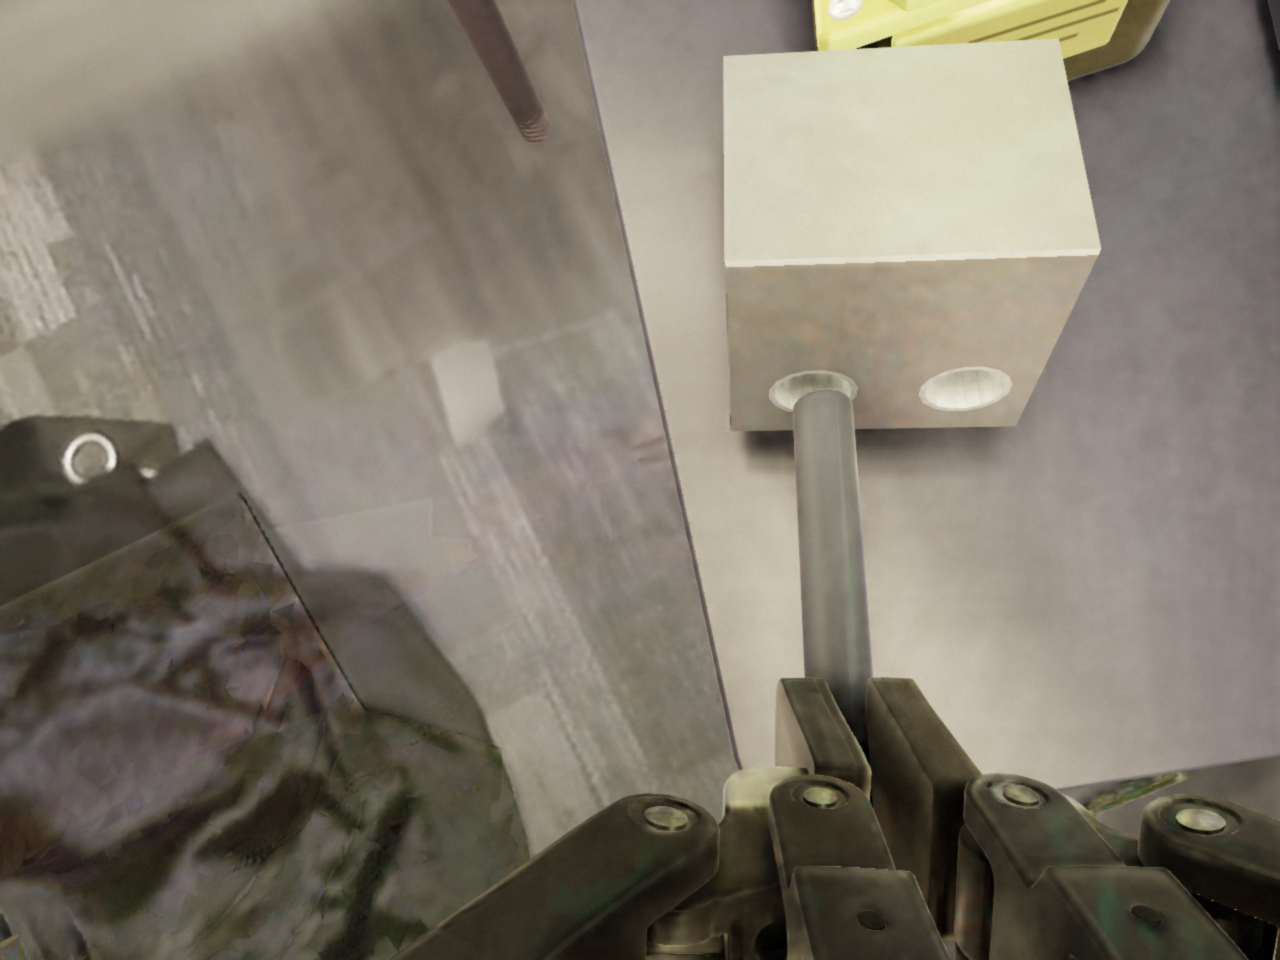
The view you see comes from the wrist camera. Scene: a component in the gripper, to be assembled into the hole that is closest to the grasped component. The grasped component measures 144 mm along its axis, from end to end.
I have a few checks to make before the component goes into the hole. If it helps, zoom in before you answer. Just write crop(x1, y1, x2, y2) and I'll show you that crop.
crop(680, 320, 960, 600)
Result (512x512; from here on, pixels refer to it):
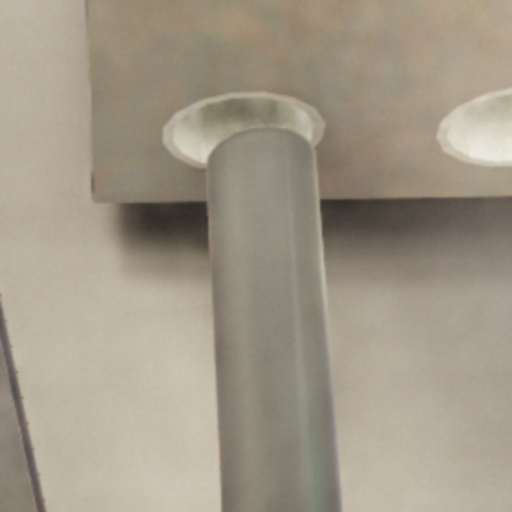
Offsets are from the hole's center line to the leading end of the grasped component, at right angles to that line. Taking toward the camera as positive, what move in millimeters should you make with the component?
1.6 mm
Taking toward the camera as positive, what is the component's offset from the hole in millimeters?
-1.6 mm
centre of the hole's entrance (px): [243, 133]
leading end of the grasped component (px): [260, 144]
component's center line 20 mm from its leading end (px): [271, 317]
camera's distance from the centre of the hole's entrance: 19.9 cm
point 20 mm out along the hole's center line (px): [251, 307]
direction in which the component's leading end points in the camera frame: [0.02, -0.89, 0.45]
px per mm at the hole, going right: 9.8
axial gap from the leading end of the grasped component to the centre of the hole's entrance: 0.6 mm
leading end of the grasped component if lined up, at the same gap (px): [243, 138]
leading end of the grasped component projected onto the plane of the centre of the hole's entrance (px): [260, 140]
